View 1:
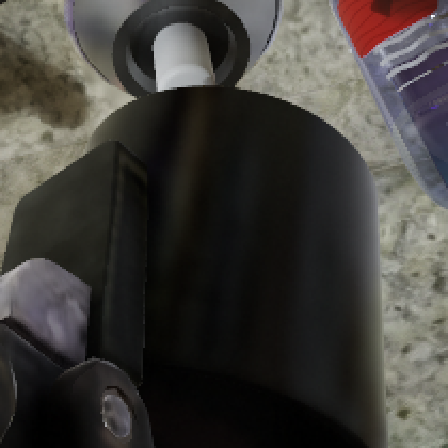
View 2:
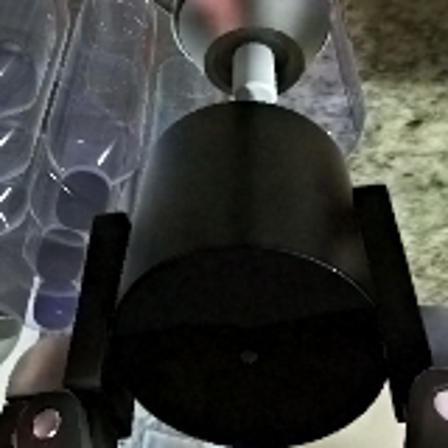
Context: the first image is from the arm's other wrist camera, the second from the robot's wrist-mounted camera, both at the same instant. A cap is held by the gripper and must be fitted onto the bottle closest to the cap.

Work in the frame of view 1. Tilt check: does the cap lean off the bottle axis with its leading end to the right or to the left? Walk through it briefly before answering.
Leading end at (225, 194)
30 mm back along its center line: (203, 358)
If it were straight, that would be at (252, 341)
The difference has a component of 52.0 px to the left
At about 6.91 px/mm, that's 52.0 / 6.91 = 7.5 mm
Its rear end leans asin(7.5 / 30) = 14° that way, so its leading end points to the right
Final answer: Right
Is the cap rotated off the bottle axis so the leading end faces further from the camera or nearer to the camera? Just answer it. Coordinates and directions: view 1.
Nearer
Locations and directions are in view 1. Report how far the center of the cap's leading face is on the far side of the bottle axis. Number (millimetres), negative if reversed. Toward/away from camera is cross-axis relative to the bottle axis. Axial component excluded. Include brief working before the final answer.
View 1: leading end at (225, 194), bottle at (187, 92)
View 2: leading end at (245, 189), bottle at (255, 99)
Let g be the gap along the axis, d the offset away from view 1's camera, and s the offset to the right in view 1
s ≈ 3.8 mm
In view 1 it looks 18.3 mm out along the axis: 0.59 g + 0.81 d - 0.01 s = 18.3
In view 2 it looks 22.0 mm out along the axis: 0.73 g - 0.28 d + 0.62 s = 22.0
Solving: g = 27.8 mm, d = 2.4 mm
Final answer: 2.4
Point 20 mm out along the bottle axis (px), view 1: (197, 158)
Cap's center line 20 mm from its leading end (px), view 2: (246, 249)
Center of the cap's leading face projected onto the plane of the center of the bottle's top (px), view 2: (242, 106)
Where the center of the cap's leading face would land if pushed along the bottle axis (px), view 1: (207, 98)
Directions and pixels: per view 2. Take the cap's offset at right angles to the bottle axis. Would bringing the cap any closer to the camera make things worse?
No
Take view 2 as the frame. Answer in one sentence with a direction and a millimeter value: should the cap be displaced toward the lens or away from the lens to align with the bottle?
It should be displaced 2.6 mm toward the lens.
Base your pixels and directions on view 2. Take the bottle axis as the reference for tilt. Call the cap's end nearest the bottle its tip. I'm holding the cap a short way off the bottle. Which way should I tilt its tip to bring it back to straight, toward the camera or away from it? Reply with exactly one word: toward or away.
toward
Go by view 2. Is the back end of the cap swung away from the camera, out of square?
No
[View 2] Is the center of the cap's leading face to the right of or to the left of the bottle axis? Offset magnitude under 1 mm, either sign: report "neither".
Left
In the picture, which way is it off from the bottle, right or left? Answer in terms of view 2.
left
